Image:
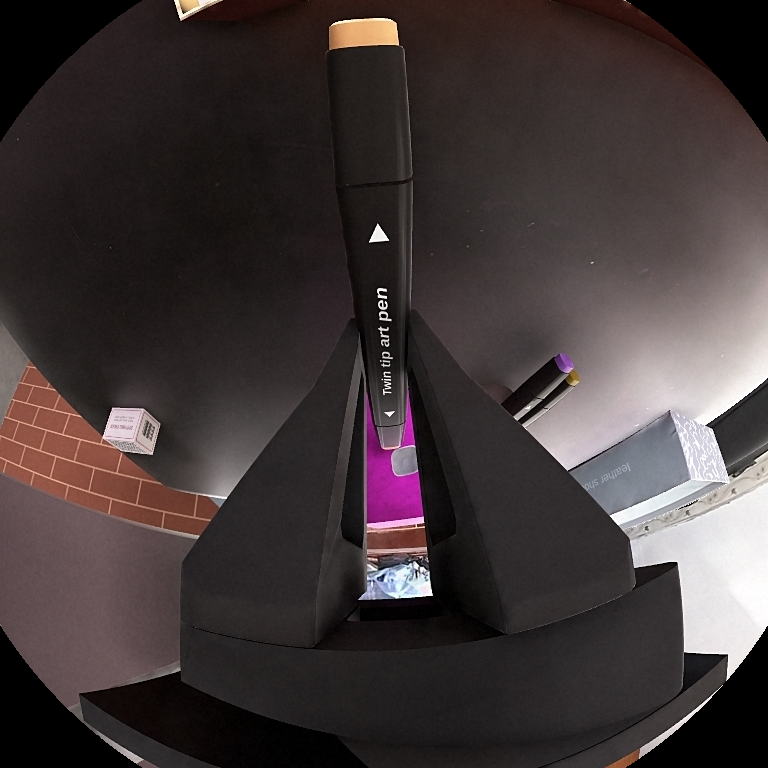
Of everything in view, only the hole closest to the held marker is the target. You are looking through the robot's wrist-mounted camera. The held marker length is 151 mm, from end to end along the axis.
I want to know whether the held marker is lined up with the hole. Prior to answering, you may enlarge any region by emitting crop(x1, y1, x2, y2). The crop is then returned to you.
crop(270, 350, 450, 530)
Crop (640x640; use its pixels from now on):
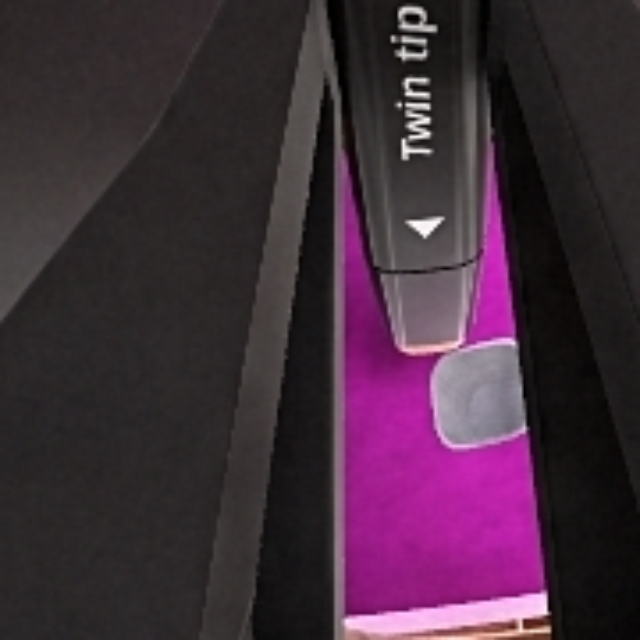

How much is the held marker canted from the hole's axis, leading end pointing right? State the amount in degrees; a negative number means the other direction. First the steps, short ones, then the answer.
Leading end at [428, 319]
50 mm back along its center line: [414, 116]
If it were straight, that would be at [236, 150]
The difference has a component of 166.4 px right
At about 9.15 px/mm, that's 166.4 / 9.15 = 18.2 mm
Its rear end leans asin(18.2 / 50) = 21° that way, so its leading end points left
Answer: -21

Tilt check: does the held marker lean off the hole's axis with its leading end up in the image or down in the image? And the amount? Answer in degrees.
down, 2°

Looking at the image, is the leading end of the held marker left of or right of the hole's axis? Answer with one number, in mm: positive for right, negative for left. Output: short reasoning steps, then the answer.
Leading end at [428, 319], hole at [482, 393]
Gap along the axis ≈ 33.7 mm
Pushed straight in, it lands at [508, 388]
Its miss has a component of 26.0 px right
Scale that way ≈ 5.82 px/mm
Offset = 26.0 / 5.82 = 4.5 mm
Answer: 4.5

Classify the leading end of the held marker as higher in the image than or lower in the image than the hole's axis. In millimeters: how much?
higher, 0.3 mm

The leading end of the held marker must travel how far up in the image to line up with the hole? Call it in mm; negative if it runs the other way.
-0.3
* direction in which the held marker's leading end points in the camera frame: [0.04, 0.55, 0.83]
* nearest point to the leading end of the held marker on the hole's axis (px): [398, 326]
